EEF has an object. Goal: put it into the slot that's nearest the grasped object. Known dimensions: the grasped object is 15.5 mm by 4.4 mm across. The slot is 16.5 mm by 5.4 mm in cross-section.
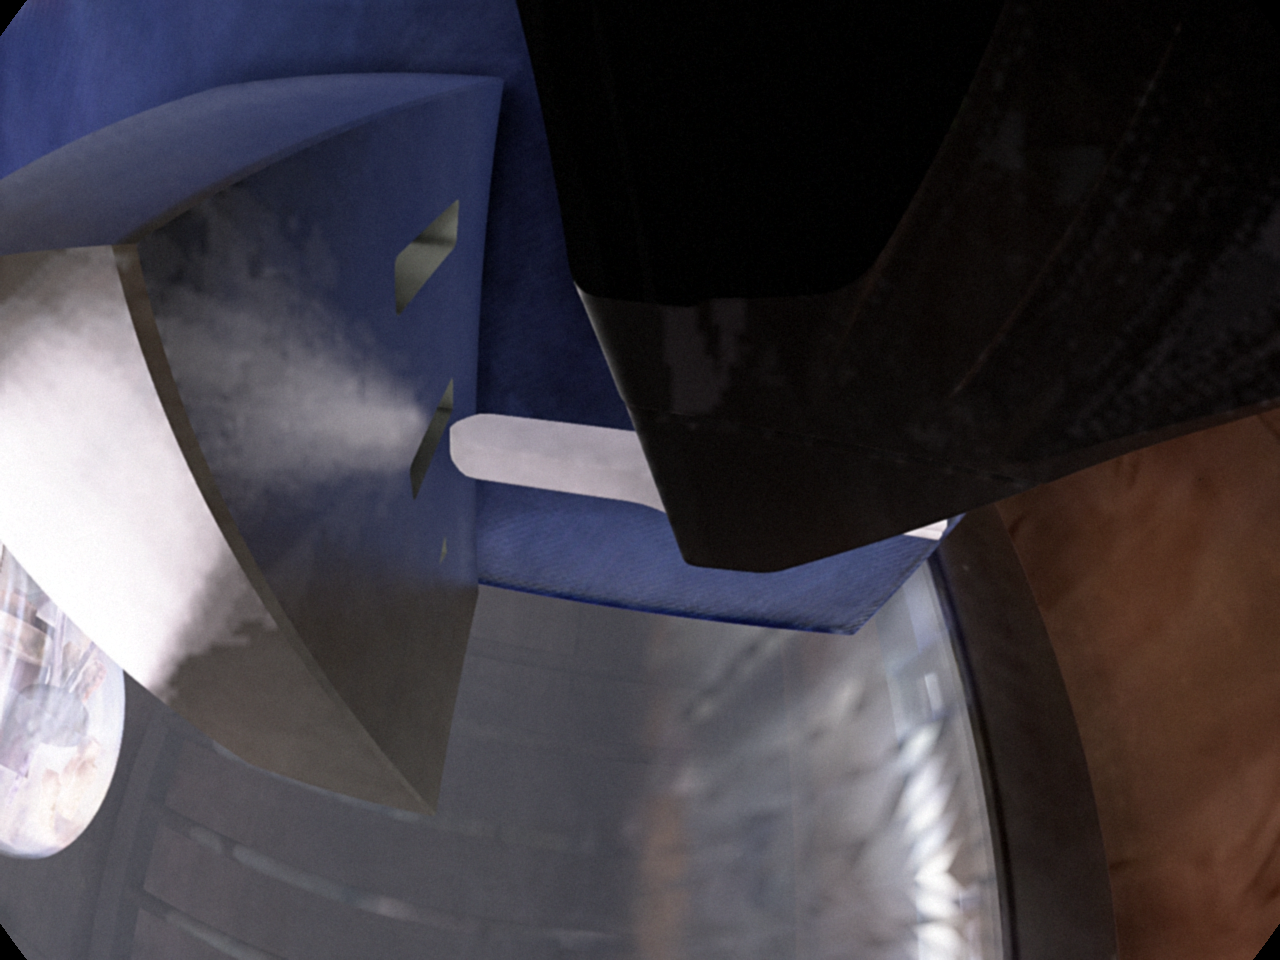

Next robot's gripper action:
Tilt the object's back end 2° down in the image, pivoting on its leading end. Twist it 11° counterclockwise, as seen from its back end. Then guide it straight in.
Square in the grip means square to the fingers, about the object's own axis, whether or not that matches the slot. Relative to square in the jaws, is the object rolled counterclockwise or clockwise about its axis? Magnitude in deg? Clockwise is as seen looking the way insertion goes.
clockwise, 19°
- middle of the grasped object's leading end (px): x=450, y=440
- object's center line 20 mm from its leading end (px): x=621, y=463
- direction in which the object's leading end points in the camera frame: [-0.98, -0.13, -0.13]
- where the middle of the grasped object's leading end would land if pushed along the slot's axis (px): x=432, y=437
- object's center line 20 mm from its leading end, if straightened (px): x=620, y=469
